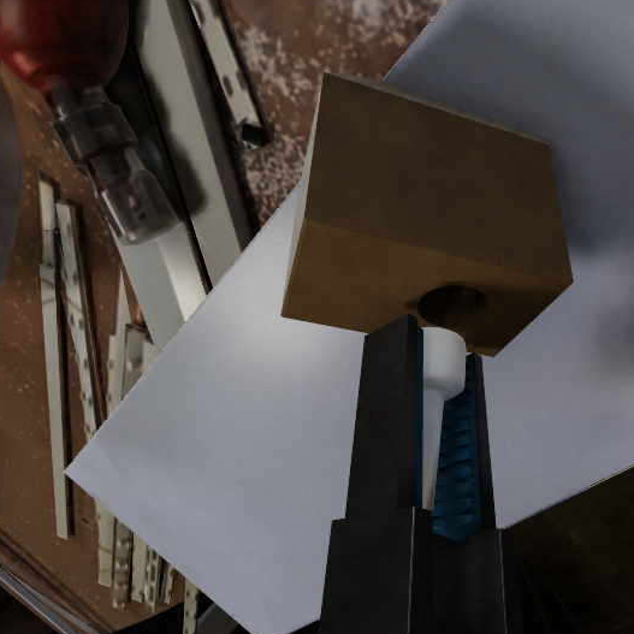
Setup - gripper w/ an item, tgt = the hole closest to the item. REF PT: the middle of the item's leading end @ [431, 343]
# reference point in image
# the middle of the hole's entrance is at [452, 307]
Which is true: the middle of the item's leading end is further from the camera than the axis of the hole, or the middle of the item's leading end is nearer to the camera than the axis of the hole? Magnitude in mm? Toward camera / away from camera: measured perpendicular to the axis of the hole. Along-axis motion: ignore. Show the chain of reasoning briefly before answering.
Leading end at [431, 343], hole at [452, 307]
Gap along the axis ≈ 11.9 mm
Pushed straight in, it lands at [430, 308]
Its miss has a component of 0.5 px further from the camera
Scale that way ≈ 1.95 px/mm
Offset = 0.5 / 1.95 = 0.3 mm
Final answer: 0.3 mm further
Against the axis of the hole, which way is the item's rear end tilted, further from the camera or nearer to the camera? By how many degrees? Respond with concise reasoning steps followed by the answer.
If it were straight, the item would be seen about 59° from end-on
It's seen about 62° from end-on
Its rear end leans 62 - 59 = 3° further from the camera, so its leading end points nearer to the camera
Final answer: 3° further
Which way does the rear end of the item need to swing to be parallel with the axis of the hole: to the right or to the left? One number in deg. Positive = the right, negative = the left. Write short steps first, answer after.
Leading end at [431, 343]
30 mm back along its center line: [426, 446]
If it were straight, that would be at [433, 445]
The difference has a component of 7.1 px to the left
At about 3.91 px/mm, that's 7.1 / 3.91 = 1.8 mm
Its rear end leans asin(1.8 / 30) = 3° that way, so its leading end points to the right
Final answer: 3
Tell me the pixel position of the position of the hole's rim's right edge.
[489, 305]
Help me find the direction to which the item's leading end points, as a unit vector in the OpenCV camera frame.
[0.08, -0.91, 0.41]
